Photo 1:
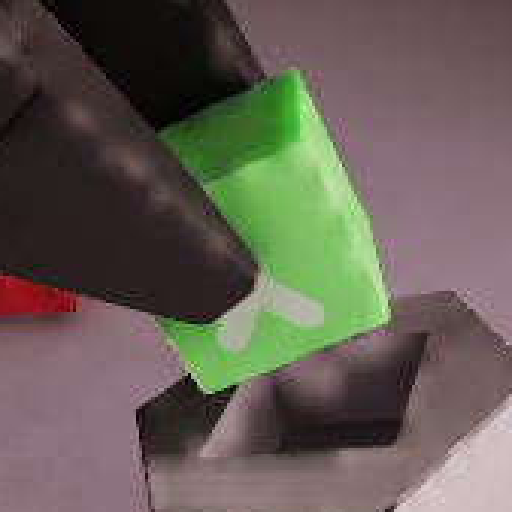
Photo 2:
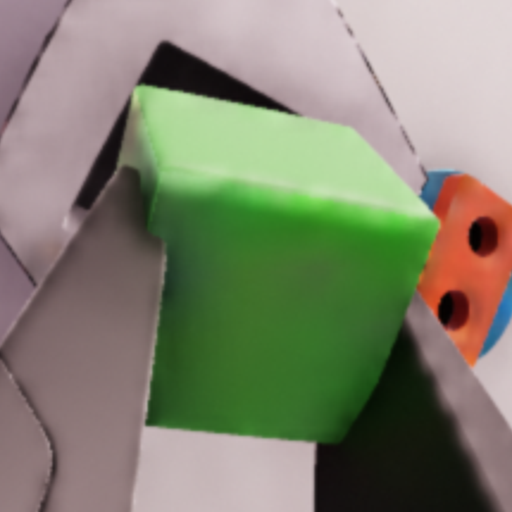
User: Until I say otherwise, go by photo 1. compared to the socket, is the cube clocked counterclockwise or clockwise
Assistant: counterclockwise

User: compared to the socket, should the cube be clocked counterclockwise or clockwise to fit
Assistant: clockwise

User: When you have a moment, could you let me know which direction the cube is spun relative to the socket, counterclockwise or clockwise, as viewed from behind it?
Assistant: Counterclockwise

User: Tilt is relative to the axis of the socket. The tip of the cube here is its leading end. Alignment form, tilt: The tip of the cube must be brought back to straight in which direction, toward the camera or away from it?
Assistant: The tip must be brought back 5° toward the camera.

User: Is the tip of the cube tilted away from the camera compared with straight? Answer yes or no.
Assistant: yes

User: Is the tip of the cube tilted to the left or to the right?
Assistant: The tip is tilted to the right.

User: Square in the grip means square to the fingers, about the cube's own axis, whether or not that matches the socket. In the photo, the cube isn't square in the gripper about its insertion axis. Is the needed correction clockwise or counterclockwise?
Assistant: Clockwise
